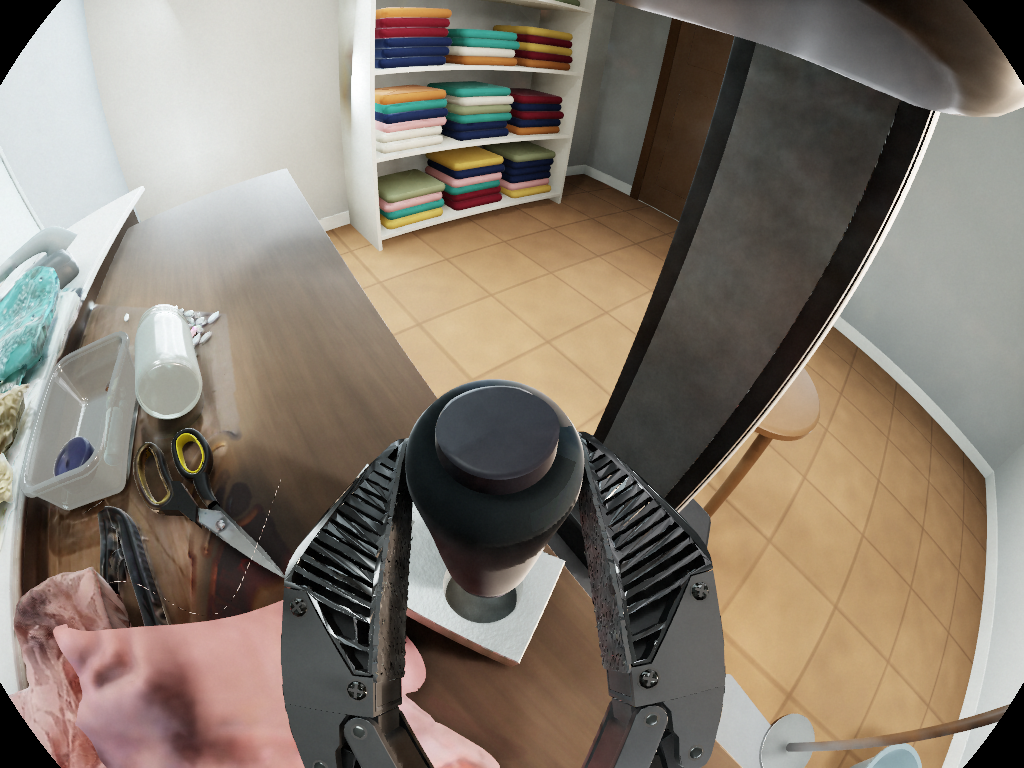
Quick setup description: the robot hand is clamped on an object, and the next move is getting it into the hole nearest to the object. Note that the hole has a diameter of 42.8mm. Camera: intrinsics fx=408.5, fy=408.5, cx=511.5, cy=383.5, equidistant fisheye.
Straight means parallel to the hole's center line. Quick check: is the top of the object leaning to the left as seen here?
Yes.

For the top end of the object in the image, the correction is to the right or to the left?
right

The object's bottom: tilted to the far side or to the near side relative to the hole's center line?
Far side

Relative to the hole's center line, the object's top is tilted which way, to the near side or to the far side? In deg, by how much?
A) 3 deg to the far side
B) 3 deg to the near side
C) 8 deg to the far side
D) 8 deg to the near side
B

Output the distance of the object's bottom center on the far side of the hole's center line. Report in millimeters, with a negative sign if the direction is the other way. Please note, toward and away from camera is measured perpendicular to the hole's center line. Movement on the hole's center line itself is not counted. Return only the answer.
9.1

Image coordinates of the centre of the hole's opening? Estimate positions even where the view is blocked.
(483, 585)

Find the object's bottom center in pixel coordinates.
(487, 564)

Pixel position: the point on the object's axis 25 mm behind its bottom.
(488, 551)

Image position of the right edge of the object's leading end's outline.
(522, 570)

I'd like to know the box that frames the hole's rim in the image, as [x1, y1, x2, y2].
[443, 548, 523, 623]

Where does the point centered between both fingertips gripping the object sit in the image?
(491, 432)

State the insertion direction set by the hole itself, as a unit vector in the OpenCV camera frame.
[-0.10, 0.67, 0.74]

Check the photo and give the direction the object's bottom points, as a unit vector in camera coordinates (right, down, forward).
[-0.07, 0.64, 0.77]

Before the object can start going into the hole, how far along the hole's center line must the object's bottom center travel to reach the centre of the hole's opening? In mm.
Hard to tell when looking along the axis: probably 3 to 27 mm. A look from the side would help.

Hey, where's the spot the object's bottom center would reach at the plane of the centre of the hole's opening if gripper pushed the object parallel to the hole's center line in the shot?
(486, 569)

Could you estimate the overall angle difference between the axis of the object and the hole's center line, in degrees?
3 deg
